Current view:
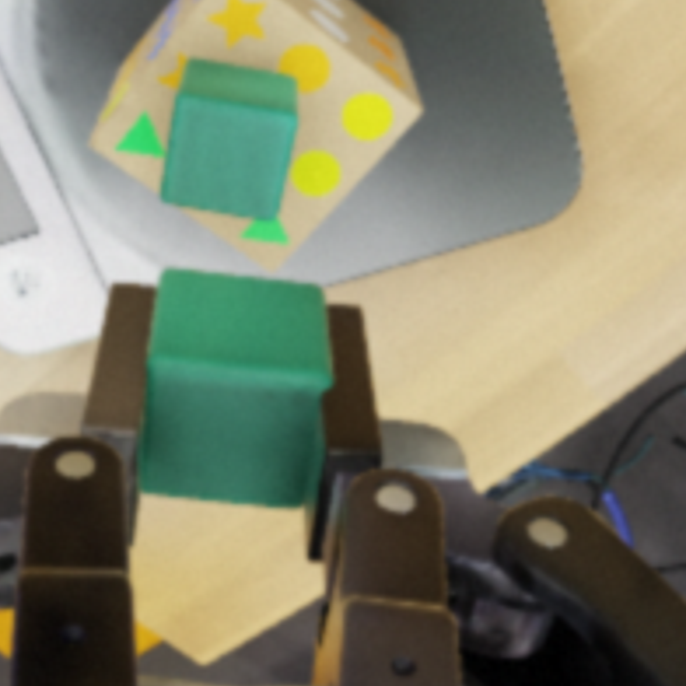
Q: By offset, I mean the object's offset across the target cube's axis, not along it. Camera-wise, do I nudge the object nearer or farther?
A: nearer
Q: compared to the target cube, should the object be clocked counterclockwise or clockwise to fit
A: clockwise
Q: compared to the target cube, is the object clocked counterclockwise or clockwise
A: counterclockwise
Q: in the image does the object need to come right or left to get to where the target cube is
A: left
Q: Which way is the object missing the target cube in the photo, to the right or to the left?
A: It's missing it to the right.
